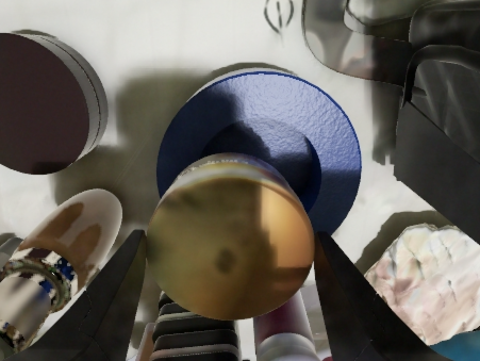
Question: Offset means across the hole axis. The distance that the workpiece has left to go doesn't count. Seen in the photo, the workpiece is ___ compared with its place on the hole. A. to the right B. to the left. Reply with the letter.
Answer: B

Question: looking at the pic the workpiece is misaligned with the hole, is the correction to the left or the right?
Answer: to the right

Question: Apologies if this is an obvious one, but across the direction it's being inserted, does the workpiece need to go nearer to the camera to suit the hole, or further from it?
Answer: nearer

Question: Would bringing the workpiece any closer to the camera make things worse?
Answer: No

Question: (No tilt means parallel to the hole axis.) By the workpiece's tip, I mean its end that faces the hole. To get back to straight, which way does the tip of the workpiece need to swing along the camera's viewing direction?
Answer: Toward the camera

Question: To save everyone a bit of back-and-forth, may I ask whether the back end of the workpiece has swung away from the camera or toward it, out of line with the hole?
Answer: Toward

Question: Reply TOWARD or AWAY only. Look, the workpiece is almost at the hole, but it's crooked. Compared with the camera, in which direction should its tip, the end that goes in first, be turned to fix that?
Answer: TOWARD
